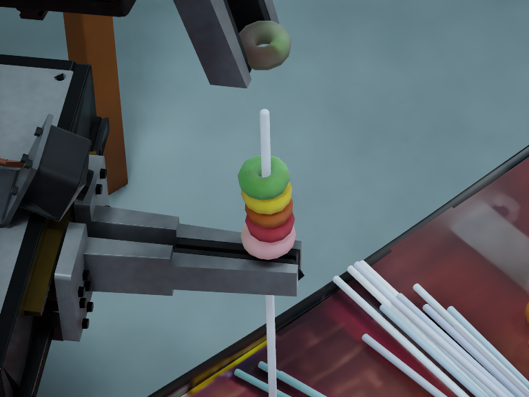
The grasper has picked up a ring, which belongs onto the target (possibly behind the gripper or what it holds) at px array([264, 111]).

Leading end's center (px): [264, 53]
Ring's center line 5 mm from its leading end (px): [263, 42]
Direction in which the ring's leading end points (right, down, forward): [0.10, 0.63, 0.77]

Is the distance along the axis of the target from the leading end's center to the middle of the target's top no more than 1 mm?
No
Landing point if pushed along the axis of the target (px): [265, 116]
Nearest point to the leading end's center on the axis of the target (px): [263, 48]

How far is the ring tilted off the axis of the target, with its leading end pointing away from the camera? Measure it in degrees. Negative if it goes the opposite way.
4.2

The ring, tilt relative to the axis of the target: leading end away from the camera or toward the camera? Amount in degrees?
4.2 deg away

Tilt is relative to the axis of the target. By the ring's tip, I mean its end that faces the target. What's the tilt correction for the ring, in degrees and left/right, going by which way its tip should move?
5.0° left

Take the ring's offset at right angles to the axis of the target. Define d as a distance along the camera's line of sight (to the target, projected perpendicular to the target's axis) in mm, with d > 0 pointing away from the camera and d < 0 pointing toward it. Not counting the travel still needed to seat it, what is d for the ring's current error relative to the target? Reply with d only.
-2.5
